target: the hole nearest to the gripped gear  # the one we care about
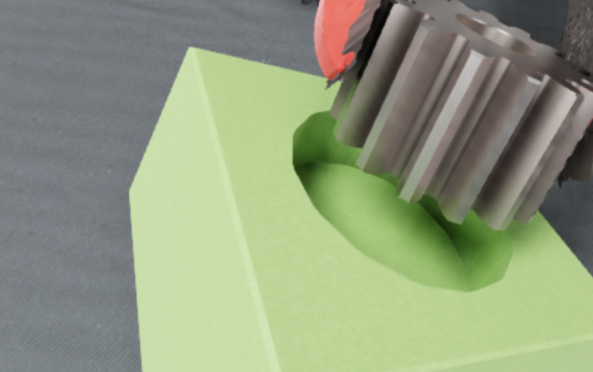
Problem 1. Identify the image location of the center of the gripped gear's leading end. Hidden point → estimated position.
[433, 154]

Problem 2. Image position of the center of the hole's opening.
[406, 186]

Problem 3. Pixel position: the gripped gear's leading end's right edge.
[535, 210]

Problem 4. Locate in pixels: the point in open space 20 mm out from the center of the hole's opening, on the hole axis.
[461, 104]

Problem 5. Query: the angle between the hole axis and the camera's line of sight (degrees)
60.0

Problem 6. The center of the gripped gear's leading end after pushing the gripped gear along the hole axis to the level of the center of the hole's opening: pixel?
[413, 183]

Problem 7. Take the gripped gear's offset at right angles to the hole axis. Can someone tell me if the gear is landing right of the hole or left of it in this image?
It's landing right of it.

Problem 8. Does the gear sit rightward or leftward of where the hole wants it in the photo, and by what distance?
Rightward, 0.8 mm

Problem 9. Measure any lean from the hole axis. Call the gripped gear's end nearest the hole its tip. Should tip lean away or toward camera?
away

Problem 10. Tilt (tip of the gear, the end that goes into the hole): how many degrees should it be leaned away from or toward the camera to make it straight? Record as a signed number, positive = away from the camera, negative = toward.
1.7°

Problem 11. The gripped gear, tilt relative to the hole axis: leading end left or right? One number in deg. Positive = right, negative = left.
6.0

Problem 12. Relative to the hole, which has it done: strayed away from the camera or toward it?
away
